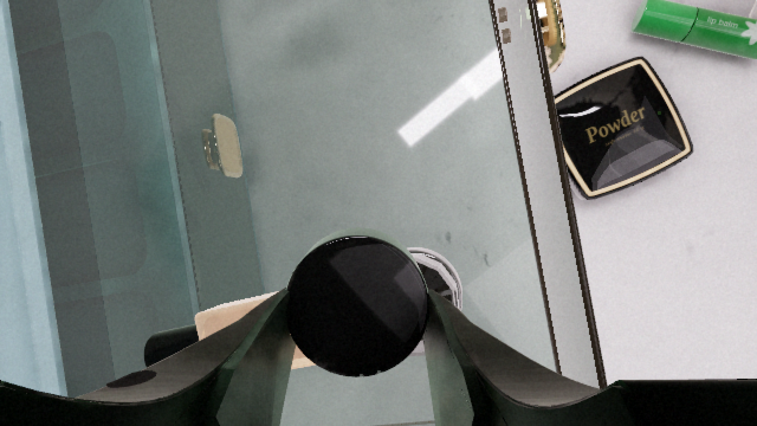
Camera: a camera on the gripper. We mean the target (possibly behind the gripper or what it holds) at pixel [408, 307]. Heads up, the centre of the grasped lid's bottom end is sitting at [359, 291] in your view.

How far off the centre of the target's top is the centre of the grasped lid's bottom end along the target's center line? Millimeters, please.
Can't tell exactly from nearly end-on: roughly 11 to 29 mm. A look from the side would settle it.
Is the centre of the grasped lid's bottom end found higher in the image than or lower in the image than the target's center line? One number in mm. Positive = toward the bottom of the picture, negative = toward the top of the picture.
-9
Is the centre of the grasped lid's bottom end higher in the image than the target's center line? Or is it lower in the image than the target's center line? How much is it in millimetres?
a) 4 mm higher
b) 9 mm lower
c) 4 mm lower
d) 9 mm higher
d
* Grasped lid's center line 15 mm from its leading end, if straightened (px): [348, 300]
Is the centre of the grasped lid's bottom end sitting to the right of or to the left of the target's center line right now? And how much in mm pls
Left, 15 mm
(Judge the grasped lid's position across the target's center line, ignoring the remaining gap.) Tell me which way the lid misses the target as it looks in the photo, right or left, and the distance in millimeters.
Left, 15 millimeters
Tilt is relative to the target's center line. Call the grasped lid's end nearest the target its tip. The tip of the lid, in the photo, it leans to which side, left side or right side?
left
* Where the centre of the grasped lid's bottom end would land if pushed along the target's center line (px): [370, 282]
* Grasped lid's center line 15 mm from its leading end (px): [357, 305]
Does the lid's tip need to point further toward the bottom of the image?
Yes
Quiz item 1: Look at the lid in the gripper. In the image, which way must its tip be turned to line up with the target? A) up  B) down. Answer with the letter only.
B
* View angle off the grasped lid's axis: 16 degrees
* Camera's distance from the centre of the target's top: 17.3 cm
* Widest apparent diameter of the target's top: 102 px
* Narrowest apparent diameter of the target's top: 97 px
